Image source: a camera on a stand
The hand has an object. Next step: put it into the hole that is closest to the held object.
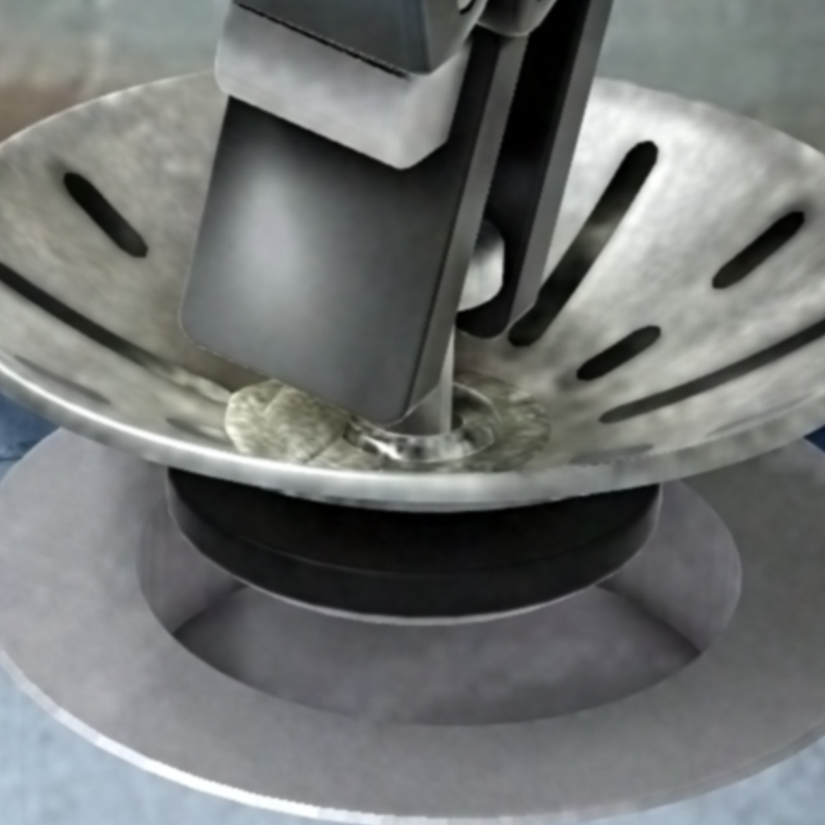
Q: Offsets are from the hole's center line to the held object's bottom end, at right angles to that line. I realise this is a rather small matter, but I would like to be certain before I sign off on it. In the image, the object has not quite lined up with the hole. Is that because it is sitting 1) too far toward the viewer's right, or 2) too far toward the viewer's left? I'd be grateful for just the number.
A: 2

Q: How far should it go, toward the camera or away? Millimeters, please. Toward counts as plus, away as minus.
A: +0.9 mm

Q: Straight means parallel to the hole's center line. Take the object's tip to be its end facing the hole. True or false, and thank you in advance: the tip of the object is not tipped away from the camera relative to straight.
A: True

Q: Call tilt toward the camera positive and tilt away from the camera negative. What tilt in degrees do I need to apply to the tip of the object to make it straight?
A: -3°
